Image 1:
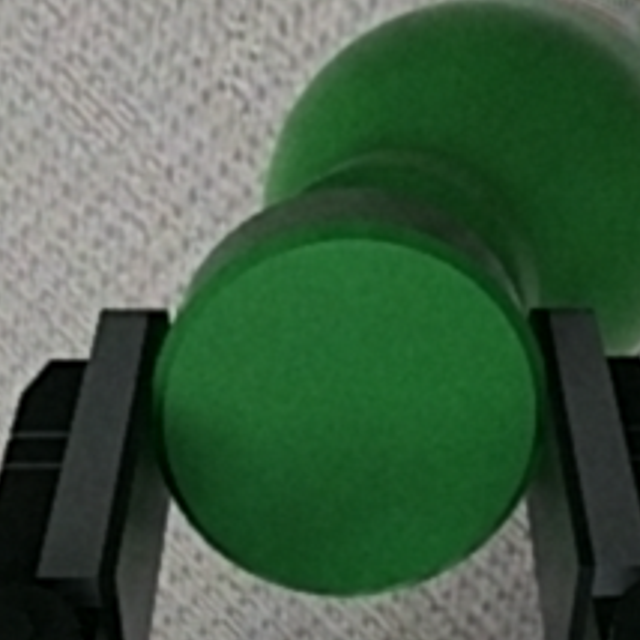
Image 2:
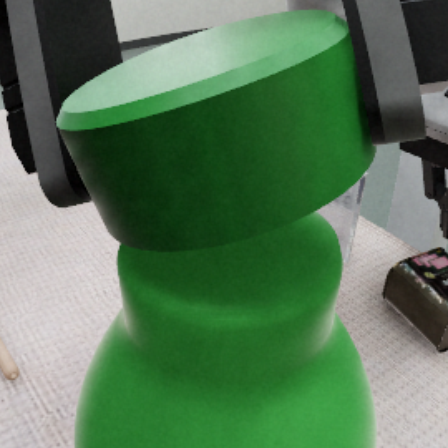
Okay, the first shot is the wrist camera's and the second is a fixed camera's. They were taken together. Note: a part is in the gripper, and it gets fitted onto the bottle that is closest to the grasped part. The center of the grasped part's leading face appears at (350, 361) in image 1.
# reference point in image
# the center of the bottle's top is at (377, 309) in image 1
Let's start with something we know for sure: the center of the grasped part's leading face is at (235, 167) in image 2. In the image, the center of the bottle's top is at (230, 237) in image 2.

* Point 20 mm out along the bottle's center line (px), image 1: (322, 365)
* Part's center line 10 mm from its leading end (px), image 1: (351, 393)
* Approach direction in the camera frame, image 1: [0.22, -0.19, 0.96]
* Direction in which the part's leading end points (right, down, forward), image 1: [-0.09, -0.19, 0.98]
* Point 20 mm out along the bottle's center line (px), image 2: (232, 108)
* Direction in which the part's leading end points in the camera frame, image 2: [0.32, 0.78, 0.53]
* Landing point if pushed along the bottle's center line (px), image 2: (234, 227)
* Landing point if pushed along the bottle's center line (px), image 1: (376, 333)
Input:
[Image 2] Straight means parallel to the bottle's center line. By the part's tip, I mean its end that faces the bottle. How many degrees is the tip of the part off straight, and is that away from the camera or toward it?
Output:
2°, toward the camera
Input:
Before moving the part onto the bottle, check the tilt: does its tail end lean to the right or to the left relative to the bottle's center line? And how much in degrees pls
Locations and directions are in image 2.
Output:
18° left
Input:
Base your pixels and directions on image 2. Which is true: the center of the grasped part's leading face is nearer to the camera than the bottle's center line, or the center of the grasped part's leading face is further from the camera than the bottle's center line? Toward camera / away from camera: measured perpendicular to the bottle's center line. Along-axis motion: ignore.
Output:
Further
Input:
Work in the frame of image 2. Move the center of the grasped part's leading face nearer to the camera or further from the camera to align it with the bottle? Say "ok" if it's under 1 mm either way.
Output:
Nearer
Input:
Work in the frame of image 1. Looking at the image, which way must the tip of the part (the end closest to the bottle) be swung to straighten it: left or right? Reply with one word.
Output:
right
